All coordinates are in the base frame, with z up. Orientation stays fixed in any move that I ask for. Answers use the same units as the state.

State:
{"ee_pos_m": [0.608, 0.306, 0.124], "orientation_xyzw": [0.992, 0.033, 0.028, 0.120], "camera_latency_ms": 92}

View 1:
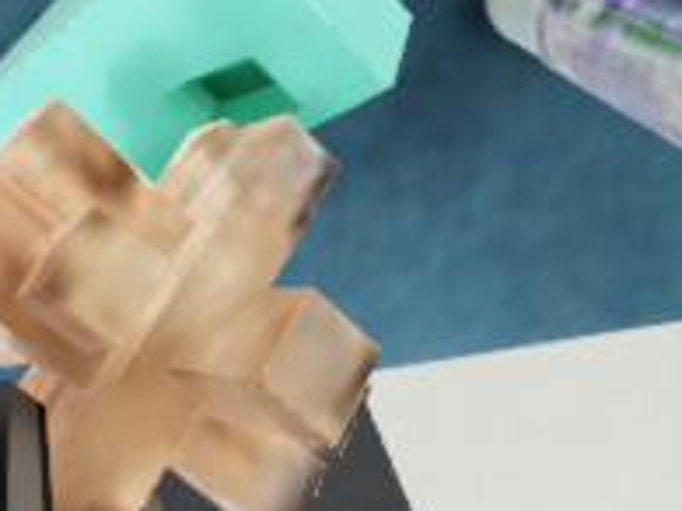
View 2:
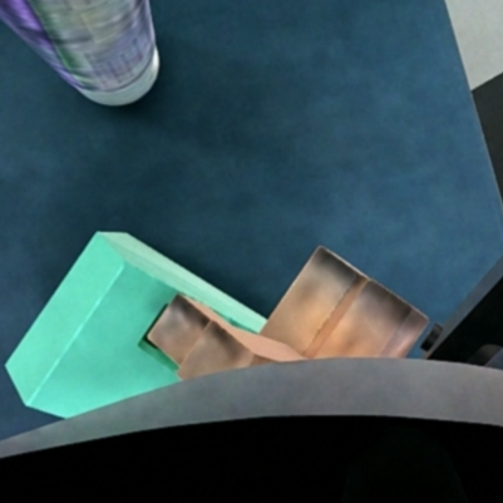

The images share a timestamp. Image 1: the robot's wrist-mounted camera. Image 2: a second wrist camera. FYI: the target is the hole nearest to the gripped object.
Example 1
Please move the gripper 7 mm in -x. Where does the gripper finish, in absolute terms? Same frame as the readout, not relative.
[0.601, 0.306, 0.124]
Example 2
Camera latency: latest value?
92 ms
